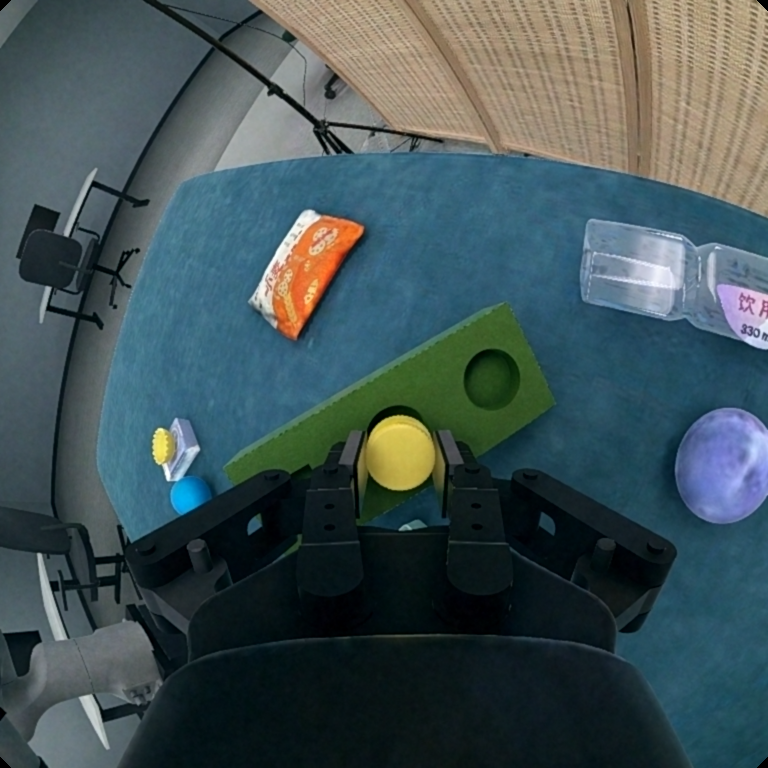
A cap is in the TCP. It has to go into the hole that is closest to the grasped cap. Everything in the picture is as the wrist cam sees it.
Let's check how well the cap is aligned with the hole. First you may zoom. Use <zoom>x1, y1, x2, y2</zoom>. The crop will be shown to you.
<zoom>330, 360, 480, 510</zoom>
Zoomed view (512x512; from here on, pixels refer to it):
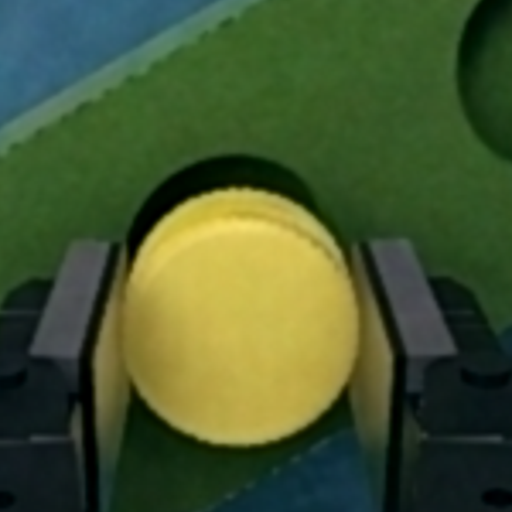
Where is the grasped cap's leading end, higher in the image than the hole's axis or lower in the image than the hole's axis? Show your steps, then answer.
Leading end at [239, 296], hole at [233, 264]
Gap along the axis ≈ 5.1 mm
Pushed straight in, it lands at [233, 287]
Its miss has a component of 23.6 px down in the image
Scale that way ≈ 6.93 px/mm
Offset = 23.6 / 6.93 = 3.4 mm
Answer: lower
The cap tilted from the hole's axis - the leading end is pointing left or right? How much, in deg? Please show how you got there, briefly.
Leading end at [239, 296]
10 mm back along its center line: [239, 315]
If it were straight, that would be at [251, 316]
The difference has a component of 11.4 px left
At about 7.7 px/mm, that's 11.4 / 7.7 = 1.5 mm
Its back end leans asin(1.5 / 10) = 9° that way, so its leading end points right
Answer: right, 9 degrees
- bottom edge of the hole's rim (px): [232, 370]
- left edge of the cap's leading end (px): [129, 296]
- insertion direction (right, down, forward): [-0.11, -0.08, 0.99]
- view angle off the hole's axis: 15 degrees
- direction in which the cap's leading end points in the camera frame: [0.04, -0.07, 1.00]
